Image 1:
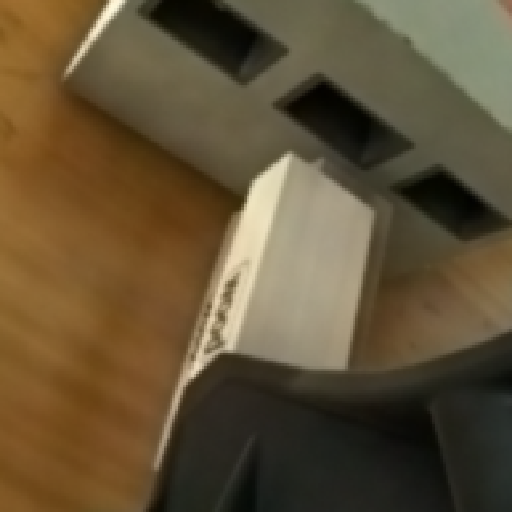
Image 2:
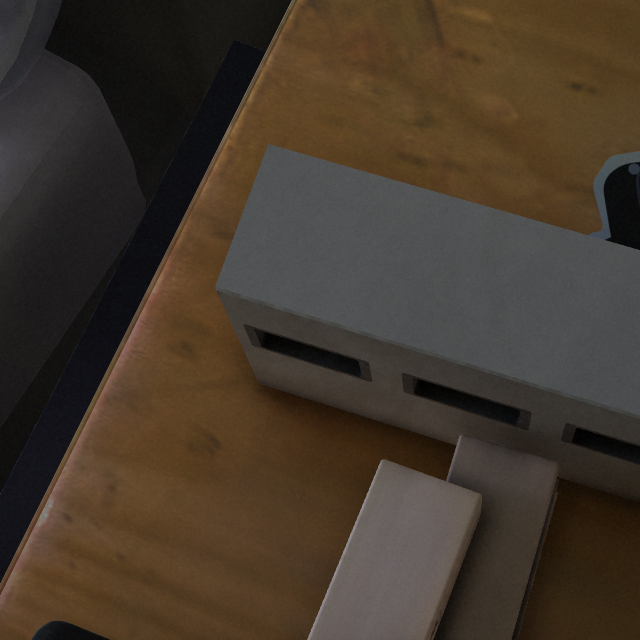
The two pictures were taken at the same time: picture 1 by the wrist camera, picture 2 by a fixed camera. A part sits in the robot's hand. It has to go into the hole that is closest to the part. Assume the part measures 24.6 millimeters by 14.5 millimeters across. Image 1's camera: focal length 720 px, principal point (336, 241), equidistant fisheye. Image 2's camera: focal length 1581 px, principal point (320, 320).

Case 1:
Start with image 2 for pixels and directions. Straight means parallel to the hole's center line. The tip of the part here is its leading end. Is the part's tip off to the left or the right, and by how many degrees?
The right, 3°
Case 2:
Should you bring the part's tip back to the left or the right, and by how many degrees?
The left, 3°
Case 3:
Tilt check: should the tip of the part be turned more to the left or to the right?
left
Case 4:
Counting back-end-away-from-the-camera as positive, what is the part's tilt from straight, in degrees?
-8 degrees
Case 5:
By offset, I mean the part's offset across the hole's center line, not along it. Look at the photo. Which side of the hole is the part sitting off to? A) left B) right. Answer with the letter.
A
